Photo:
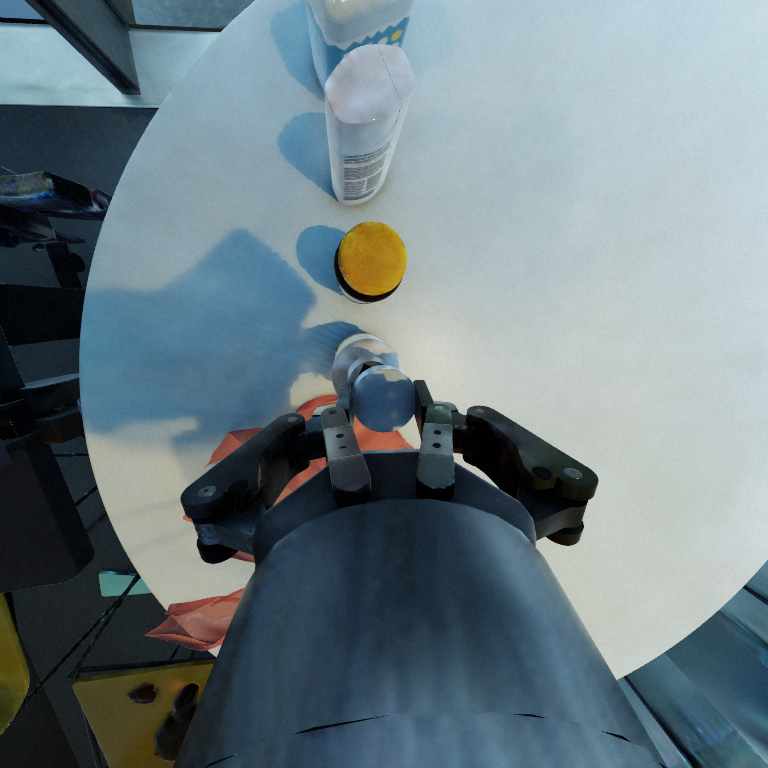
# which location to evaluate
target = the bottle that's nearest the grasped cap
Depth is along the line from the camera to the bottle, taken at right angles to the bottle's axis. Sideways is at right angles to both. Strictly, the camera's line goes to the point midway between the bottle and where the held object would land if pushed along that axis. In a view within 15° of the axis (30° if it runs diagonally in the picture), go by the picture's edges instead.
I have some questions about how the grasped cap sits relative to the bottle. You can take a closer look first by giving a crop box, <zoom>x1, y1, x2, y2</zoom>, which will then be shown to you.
<zoom>320, 350, 430, 460</zoom>
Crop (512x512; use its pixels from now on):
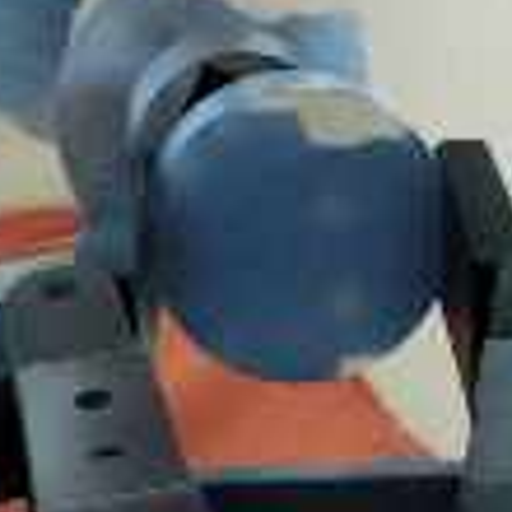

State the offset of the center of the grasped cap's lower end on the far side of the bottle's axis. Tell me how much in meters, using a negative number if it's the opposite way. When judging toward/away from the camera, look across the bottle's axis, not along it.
+0.007

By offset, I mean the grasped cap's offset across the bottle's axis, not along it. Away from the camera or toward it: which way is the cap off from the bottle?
away

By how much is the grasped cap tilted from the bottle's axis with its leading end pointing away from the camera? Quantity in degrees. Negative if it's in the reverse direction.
+3

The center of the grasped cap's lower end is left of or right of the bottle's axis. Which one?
right
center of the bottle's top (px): (241, 155)
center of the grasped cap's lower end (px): (289, 211)
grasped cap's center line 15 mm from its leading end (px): (303, 237)
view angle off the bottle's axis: 14°
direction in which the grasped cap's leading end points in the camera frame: [-0.13, -0.18, 0.97]

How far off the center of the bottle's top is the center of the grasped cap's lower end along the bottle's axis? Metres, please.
Can't tell exactly when looking along the axis: probably 0.003 to 0.024 m. A look from the side would help.
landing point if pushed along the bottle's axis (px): (277, 186)
